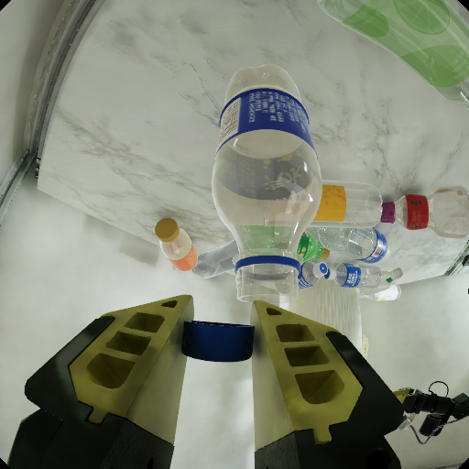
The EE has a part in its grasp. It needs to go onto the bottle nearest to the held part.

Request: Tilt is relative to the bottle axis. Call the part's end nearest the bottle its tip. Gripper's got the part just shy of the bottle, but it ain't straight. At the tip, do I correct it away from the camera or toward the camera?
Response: Away
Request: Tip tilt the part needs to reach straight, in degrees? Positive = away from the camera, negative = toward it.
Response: +4°
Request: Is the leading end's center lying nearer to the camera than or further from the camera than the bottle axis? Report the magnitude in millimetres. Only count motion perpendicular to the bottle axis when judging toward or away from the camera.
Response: Hard to tell from this view: probably between 6 mm nearer and 4 mm further. A closer look or another angle would help.
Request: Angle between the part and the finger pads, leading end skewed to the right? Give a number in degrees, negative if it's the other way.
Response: 1
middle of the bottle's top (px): (267, 300)
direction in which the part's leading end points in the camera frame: [0.07, -0.93, 0.36]
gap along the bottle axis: 11 mm
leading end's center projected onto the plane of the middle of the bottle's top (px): (220, 295)
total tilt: 4°
